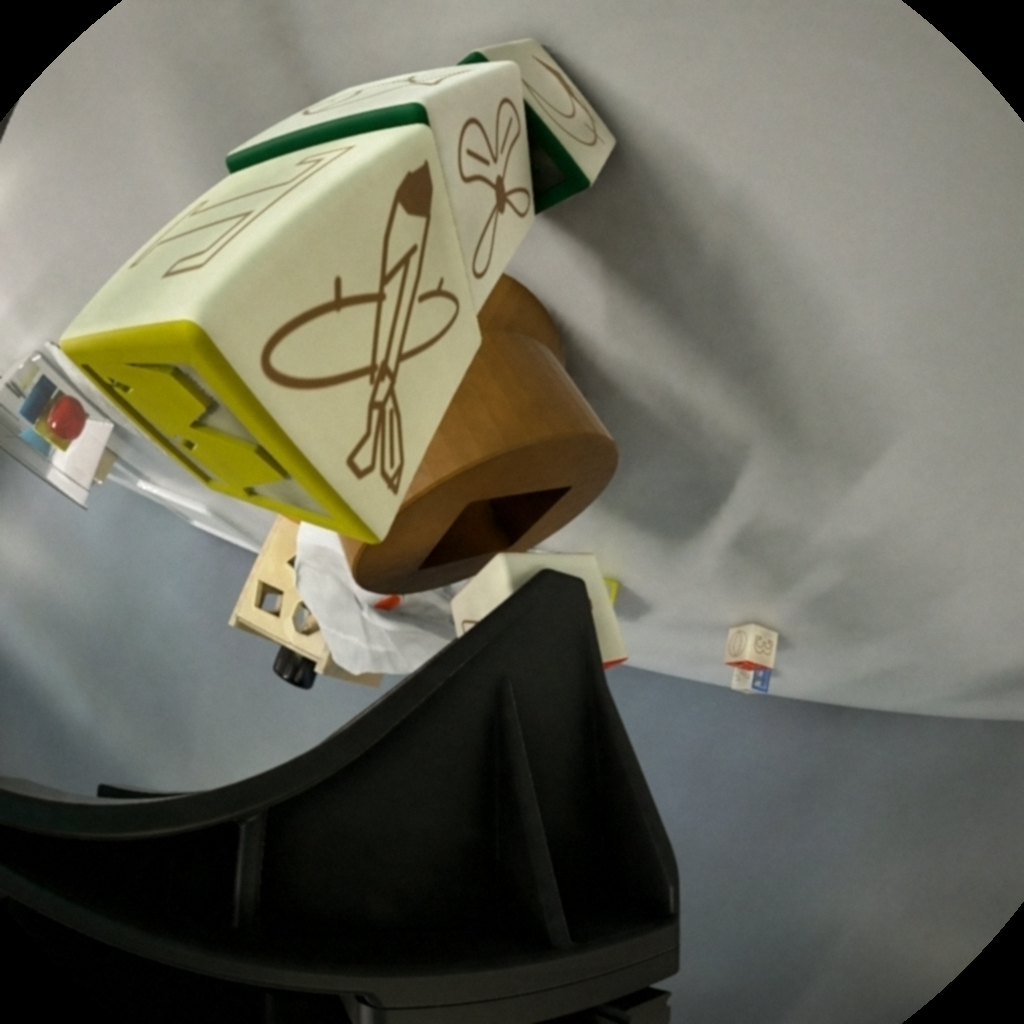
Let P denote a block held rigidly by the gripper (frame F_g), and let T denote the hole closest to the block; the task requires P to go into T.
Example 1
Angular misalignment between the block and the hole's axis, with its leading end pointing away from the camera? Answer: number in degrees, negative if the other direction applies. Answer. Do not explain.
+9

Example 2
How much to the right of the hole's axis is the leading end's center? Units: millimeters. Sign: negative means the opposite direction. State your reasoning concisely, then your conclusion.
Leading end at (520, 576), hole at (493, 529)
Gap along the axis ≈ 15.6 mm
Pushed straight in, it lands at (495, 528)
Its miss has a component of 2.0 px to the right
Scale that way ≈ 3.57 px/mm
Offset = 2.0 / 3.57 = 0.6 mm
So: +0.6
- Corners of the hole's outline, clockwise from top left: (468, 501), (574, 485), (511, 547), (416, 571)
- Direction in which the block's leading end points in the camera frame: [-0.24, -0.84, 0.48]
